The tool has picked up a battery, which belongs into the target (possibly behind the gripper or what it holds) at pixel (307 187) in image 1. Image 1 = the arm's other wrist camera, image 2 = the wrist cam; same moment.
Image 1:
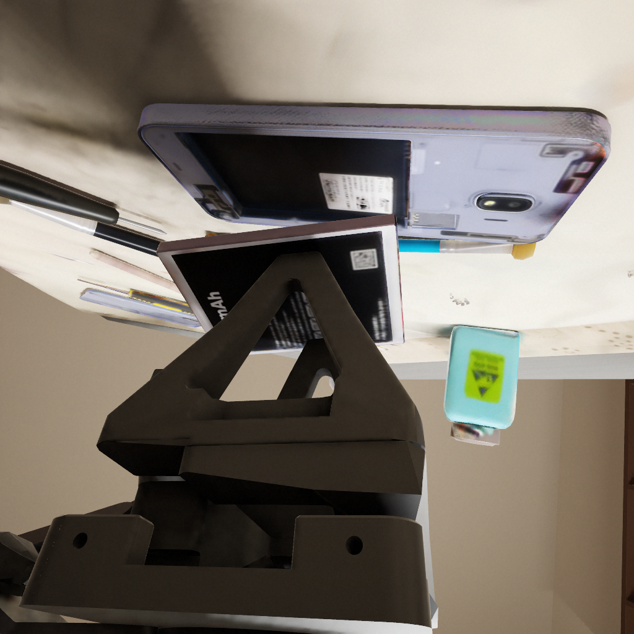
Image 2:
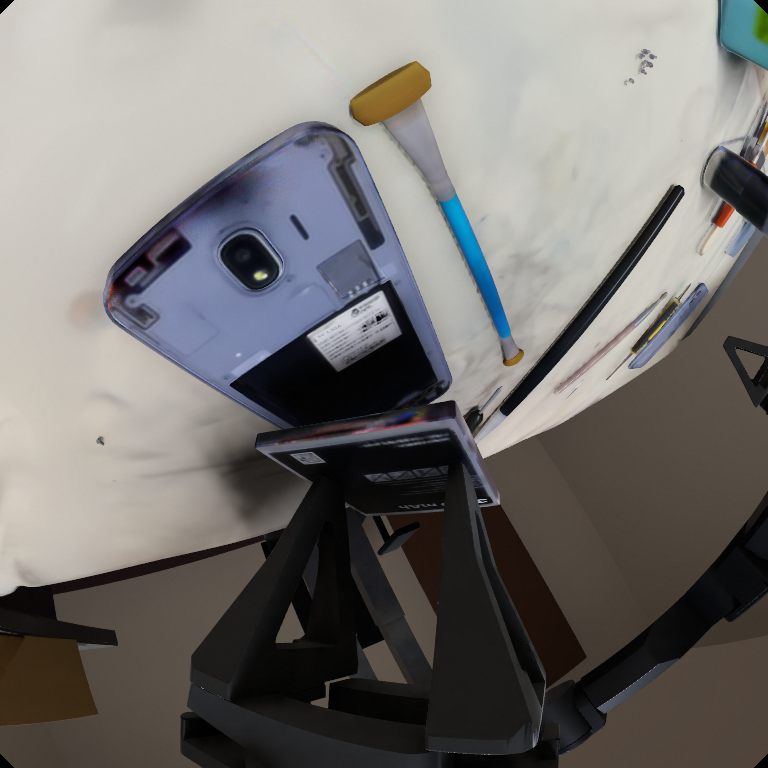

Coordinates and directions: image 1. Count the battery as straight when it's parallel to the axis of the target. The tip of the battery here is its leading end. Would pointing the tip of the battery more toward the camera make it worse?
No
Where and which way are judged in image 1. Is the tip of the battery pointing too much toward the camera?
No
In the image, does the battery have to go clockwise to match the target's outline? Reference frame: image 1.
Yes.
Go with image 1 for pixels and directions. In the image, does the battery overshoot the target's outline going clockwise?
No.
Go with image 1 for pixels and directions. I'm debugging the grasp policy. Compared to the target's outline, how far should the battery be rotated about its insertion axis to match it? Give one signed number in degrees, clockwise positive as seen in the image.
3°
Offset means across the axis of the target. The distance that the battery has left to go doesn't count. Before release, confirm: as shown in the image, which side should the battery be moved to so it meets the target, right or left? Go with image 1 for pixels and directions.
Left
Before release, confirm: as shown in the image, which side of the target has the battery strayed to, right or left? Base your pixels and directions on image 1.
Right
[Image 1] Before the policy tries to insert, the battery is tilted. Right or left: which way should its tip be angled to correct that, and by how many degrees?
Right, 3 degrees
